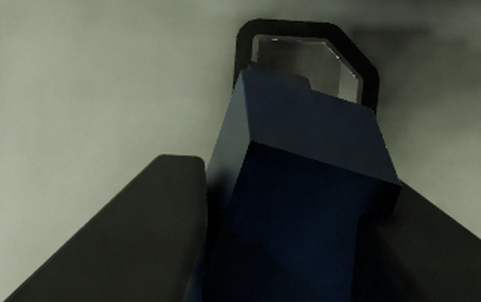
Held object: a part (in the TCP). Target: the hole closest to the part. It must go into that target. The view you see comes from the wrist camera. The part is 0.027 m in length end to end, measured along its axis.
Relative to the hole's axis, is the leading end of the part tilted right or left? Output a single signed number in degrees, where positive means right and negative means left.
0

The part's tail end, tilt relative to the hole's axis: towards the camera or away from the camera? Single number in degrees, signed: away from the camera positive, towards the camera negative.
-1
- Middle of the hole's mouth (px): (300,131)
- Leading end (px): (262,150)
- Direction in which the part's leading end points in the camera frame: [0.00, -0.23, 0.97]
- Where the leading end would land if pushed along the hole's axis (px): (260,140)
